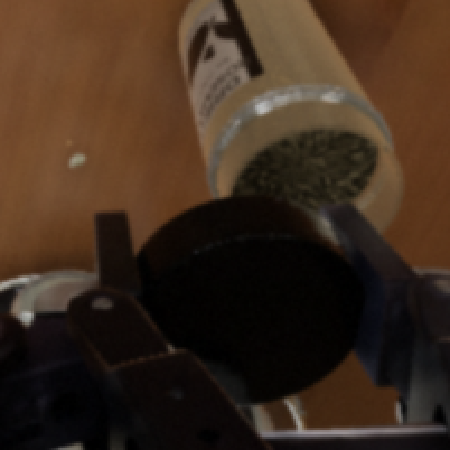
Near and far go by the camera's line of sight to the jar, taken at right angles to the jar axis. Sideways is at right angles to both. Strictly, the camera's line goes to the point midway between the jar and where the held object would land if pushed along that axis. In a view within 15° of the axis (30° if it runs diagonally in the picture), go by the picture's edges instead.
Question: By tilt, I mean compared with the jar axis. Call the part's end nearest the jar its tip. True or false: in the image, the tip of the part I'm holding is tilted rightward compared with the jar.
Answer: False

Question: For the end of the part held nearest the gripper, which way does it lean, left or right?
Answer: right

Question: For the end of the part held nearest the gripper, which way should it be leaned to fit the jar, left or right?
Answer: left

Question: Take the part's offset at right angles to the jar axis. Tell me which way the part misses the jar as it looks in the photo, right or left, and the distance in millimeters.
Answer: Left, 20.6 millimeters
